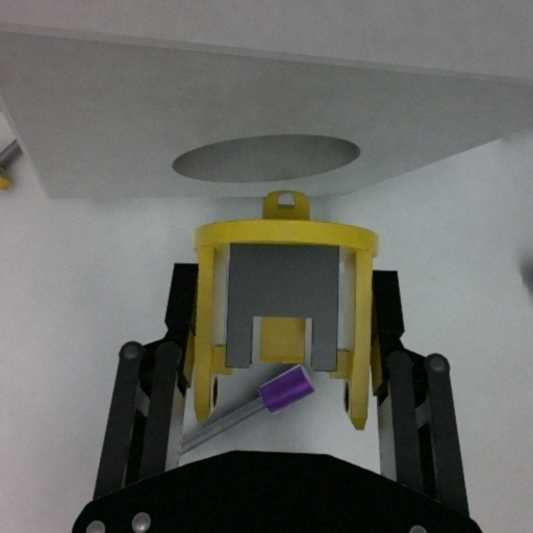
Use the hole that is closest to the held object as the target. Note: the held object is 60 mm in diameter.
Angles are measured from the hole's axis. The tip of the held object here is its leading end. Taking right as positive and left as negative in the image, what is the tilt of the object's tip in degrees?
6°

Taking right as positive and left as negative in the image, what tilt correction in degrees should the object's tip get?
-6°

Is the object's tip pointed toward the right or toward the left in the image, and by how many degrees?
Toward the right, 6°

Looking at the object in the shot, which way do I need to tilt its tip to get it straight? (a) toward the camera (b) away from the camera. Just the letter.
a

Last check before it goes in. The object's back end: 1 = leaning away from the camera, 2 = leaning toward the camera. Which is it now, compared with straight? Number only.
2

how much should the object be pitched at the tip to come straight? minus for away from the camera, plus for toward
+4°

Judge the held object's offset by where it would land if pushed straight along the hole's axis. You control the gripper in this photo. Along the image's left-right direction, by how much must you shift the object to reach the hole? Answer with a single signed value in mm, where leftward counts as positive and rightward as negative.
+6 mm

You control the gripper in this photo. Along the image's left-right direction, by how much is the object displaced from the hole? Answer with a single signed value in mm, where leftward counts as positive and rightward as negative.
-6 mm

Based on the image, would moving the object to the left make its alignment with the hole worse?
No
